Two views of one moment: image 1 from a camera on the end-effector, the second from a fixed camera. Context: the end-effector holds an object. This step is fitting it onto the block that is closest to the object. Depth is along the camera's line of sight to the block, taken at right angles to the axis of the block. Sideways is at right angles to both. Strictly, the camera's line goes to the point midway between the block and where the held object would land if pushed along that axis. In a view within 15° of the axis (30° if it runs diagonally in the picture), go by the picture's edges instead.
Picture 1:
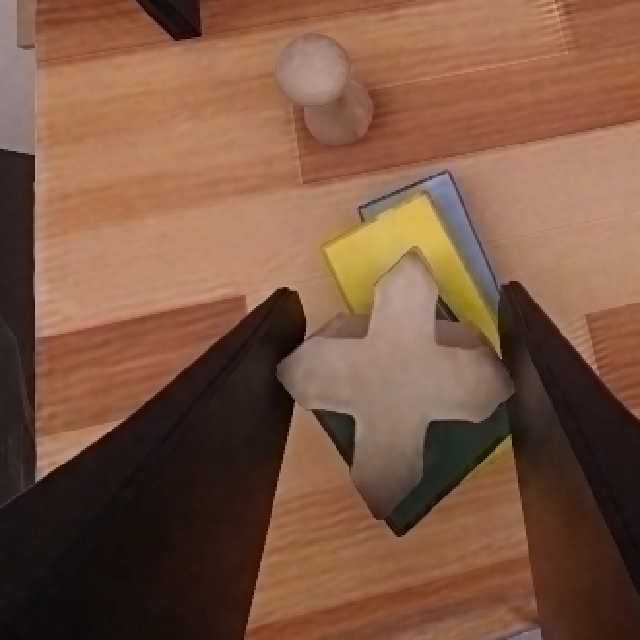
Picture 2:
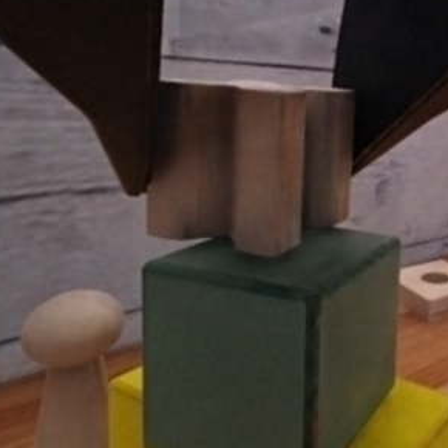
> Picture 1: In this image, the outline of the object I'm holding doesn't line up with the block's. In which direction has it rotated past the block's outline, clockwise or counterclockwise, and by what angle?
Counterclockwise, 1.8°.
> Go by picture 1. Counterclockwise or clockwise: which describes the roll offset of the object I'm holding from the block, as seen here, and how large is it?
Counterclockwise, 1.8°.
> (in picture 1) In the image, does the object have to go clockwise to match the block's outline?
Yes.
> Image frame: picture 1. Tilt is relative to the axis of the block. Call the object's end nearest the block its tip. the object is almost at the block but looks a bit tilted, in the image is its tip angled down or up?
its tip is angled up.
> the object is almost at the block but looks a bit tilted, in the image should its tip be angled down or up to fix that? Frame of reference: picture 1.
its tip should be angled down.
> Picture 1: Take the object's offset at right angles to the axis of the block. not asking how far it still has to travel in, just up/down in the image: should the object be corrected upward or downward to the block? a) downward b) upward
a
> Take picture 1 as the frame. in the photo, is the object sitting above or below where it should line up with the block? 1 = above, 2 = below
1
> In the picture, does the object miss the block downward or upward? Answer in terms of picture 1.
It misses upward in the picture.
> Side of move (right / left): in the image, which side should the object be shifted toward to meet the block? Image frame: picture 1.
Right
